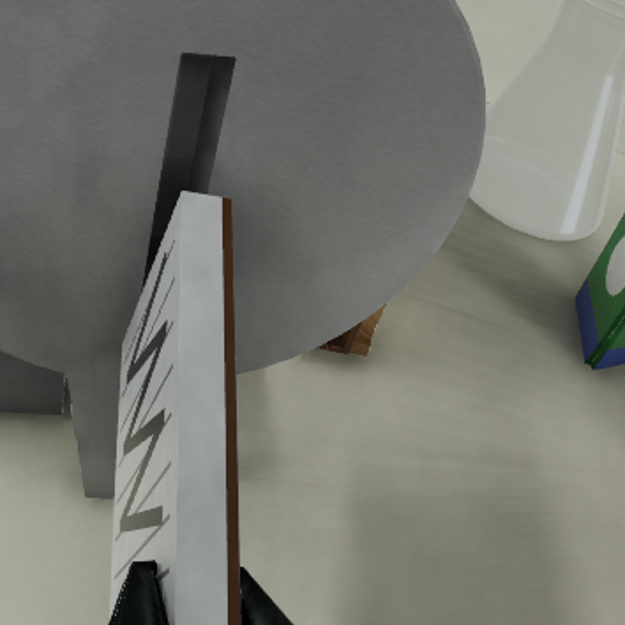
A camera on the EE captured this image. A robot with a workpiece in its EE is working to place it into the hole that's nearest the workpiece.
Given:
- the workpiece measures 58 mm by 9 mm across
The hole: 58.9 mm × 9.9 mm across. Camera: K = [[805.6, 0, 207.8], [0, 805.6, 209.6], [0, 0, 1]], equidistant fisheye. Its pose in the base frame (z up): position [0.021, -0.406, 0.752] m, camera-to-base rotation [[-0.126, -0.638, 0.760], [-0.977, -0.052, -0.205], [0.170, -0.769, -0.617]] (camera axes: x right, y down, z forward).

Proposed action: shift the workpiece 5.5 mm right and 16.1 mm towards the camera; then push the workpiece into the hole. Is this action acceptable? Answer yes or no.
No. Swing the workpiece's tail end 8° right and 12° towards the camera, pivoting on its leading end. Twist it 5° counterclockwise, as seen from its tail end. Then make that move, and slide it straight in.

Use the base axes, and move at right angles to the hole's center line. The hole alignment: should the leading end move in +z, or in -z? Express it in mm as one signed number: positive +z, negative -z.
17.0

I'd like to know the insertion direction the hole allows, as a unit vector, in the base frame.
[1.00, 0.00, 0.00]

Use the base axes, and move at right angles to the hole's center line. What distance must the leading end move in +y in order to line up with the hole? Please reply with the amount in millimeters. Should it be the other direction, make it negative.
-1.3
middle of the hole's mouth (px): (183, 186)
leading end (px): (169, 280)
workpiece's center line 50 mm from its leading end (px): (163, 524)
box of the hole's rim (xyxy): [141, 52, 236, 292]
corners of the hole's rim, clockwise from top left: (181, 52), (236, 57), (186, 292), (141, 291)
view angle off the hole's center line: 39°
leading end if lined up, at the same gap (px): (188, 216)
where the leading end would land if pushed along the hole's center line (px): (165, 249)
